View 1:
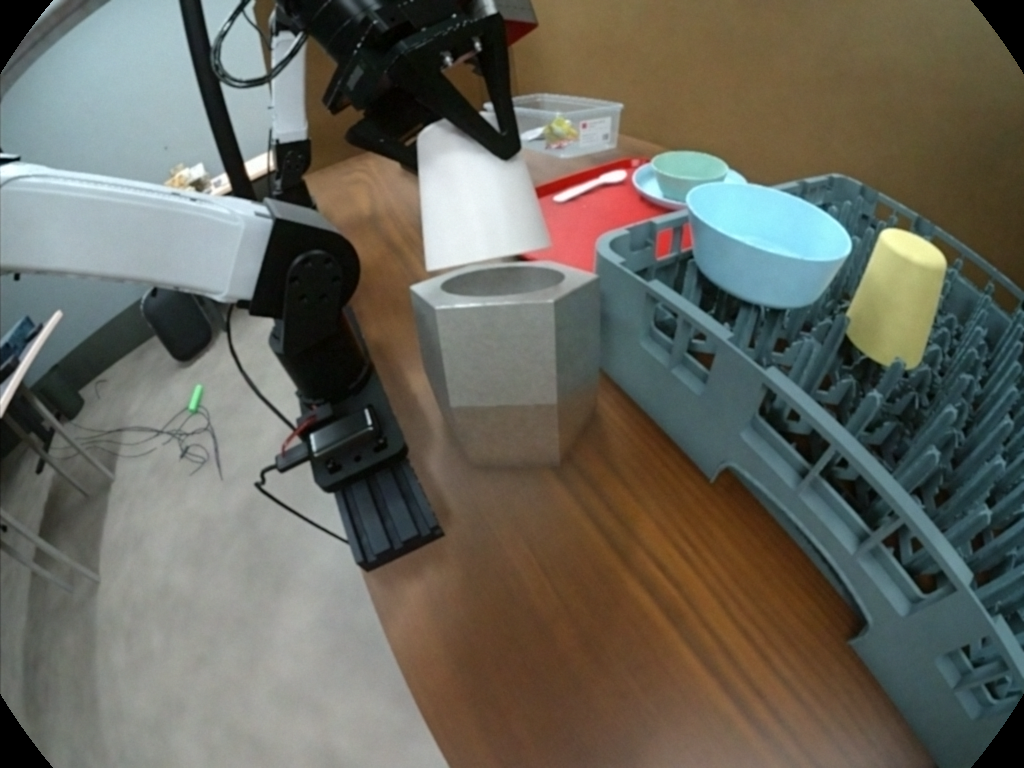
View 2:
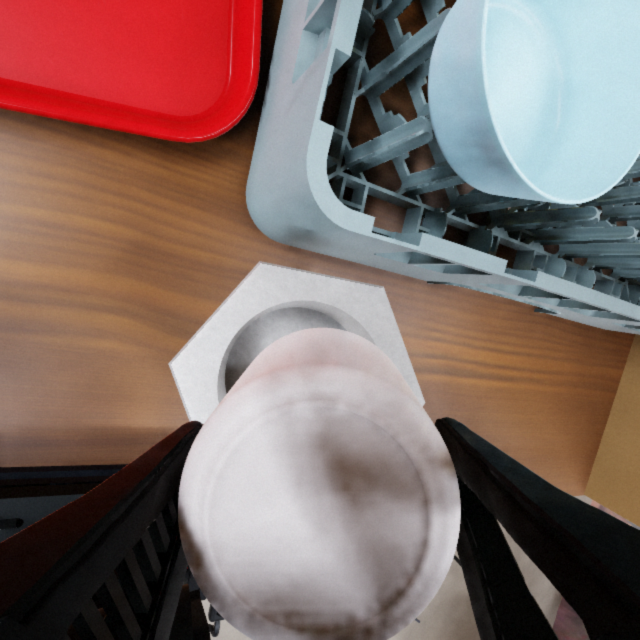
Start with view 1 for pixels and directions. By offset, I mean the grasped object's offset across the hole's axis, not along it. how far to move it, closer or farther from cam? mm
farther, 11.0 mm
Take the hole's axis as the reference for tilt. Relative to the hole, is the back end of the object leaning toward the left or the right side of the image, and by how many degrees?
Toward the left side, 6.0 degrees
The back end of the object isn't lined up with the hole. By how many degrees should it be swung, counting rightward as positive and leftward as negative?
+6.0°
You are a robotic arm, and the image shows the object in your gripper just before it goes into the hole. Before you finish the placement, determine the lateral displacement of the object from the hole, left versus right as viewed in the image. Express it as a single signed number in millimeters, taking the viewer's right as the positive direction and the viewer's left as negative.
-6.9 mm
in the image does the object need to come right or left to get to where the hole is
right
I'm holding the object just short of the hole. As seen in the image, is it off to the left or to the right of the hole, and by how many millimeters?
To the left, 6.9 mm
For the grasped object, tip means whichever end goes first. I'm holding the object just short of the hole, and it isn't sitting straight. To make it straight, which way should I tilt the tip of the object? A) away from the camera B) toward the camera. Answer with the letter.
A
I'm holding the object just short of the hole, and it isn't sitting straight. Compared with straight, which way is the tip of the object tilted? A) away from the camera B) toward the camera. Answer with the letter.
B
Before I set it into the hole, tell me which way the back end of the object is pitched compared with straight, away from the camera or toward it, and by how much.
Away from the camera by 8.9°
